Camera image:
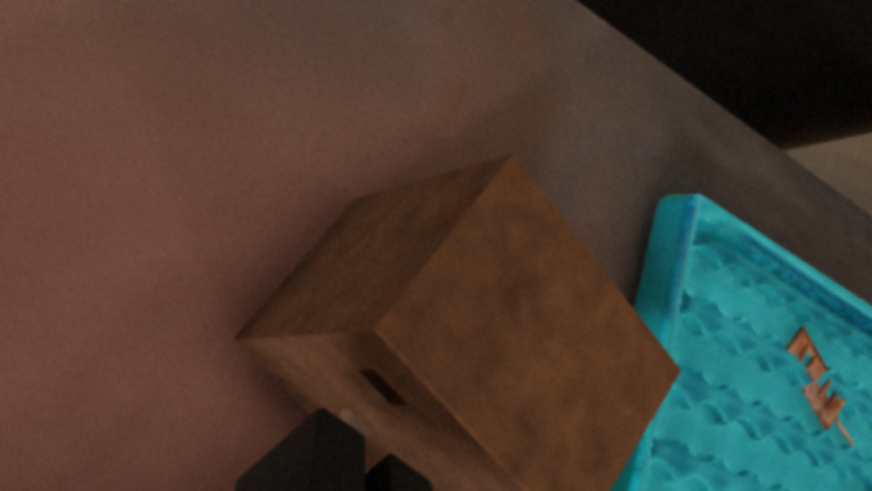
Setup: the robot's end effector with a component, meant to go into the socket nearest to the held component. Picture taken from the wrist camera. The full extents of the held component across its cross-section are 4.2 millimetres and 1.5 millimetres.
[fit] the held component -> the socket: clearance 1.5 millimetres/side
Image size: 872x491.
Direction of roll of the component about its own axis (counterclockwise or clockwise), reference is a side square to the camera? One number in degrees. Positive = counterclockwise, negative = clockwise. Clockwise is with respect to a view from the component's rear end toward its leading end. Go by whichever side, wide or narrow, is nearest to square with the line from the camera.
-17
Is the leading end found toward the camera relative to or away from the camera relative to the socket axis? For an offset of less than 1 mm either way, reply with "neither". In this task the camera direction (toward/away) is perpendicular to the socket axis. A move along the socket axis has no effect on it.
Toward
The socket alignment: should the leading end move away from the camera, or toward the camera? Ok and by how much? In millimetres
Away, 3.1 mm
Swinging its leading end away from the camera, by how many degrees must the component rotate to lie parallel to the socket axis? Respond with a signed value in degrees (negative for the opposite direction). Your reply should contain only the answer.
+1
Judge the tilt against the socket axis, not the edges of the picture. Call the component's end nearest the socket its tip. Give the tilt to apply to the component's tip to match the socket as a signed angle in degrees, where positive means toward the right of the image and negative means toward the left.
+8°
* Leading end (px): (358, 417)
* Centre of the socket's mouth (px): (382, 387)
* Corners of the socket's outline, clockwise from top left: (357, 369), (374, 369), (408, 405), (390, 404)
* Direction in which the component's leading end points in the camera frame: [0.44, -0.80, 0.41]
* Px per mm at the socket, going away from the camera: 2.5
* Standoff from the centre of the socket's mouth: 6.3 mm
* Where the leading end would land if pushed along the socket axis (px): (386, 380)
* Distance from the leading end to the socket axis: 3.1 mm
